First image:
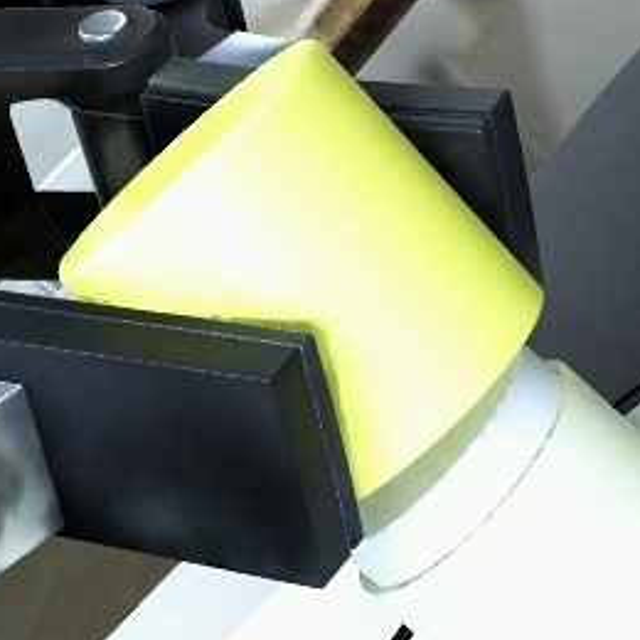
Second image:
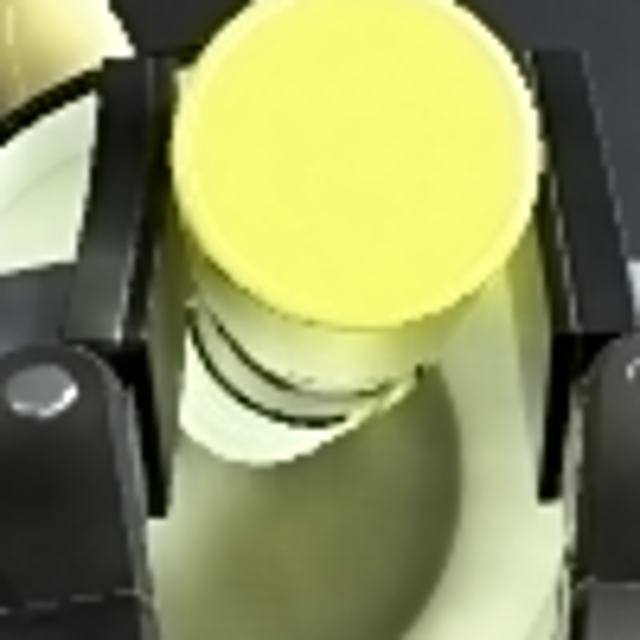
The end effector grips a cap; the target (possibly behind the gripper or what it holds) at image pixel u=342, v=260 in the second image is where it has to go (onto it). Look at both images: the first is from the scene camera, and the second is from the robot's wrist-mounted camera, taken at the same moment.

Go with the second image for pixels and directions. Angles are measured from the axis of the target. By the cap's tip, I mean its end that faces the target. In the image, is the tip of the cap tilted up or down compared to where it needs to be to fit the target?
down
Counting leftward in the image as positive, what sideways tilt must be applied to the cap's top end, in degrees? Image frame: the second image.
-5°
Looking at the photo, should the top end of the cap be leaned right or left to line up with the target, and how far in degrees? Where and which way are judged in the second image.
Right, 5°
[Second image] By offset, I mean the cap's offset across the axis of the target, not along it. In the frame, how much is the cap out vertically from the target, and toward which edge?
2.6 mm, toward the top edge
